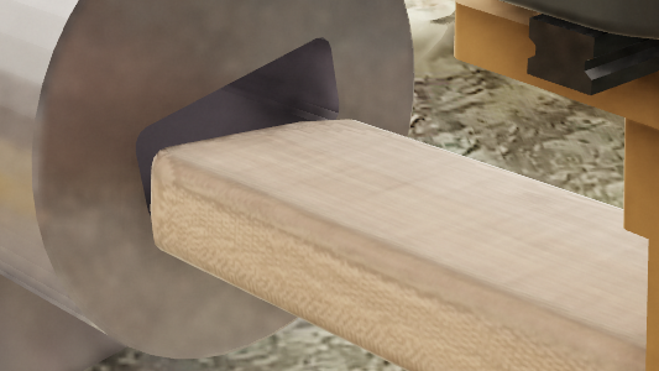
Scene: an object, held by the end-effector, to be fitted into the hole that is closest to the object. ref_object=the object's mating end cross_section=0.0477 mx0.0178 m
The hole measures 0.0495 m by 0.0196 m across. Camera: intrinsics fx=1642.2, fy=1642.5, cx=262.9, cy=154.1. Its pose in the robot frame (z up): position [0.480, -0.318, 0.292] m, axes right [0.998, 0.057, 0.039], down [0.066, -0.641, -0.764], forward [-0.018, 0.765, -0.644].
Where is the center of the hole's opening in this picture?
(242, 127)
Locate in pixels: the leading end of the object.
(232, 171)
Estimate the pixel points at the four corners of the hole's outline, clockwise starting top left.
(130, 134), (327, 32), (343, 120), (152, 227)
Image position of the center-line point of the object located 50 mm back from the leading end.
(424, 245)
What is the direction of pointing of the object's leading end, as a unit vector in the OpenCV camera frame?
[-0.63, -0.23, 0.74]
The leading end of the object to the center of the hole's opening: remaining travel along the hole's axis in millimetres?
10.1 mm
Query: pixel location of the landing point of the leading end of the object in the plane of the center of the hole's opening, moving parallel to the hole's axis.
(199, 157)
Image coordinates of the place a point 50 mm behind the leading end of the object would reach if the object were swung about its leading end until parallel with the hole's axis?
(426, 248)
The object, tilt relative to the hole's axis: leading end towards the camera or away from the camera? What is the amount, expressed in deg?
away, 1 deg
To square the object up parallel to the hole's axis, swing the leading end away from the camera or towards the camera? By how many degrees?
towards, 1 deg
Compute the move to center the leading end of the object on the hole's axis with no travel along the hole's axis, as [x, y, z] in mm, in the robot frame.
[7.6, 8.2, 1.5]
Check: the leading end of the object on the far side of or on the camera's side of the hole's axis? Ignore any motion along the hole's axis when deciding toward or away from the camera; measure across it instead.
camera's side
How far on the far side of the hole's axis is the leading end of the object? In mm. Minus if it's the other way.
-7.5
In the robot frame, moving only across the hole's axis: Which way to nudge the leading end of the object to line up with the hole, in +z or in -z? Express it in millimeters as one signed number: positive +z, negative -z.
+1.5
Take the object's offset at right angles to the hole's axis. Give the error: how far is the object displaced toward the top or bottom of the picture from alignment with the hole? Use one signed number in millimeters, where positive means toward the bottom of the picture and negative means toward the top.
+8.4 mm
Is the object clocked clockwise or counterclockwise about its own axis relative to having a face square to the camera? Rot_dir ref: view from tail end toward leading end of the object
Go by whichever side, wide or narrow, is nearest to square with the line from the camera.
counterclockwise
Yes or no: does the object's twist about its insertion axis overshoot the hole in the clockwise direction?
Yes
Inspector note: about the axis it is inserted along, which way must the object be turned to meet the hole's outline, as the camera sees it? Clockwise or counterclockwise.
counterclockwise
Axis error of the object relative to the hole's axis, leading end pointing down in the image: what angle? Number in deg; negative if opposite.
+1
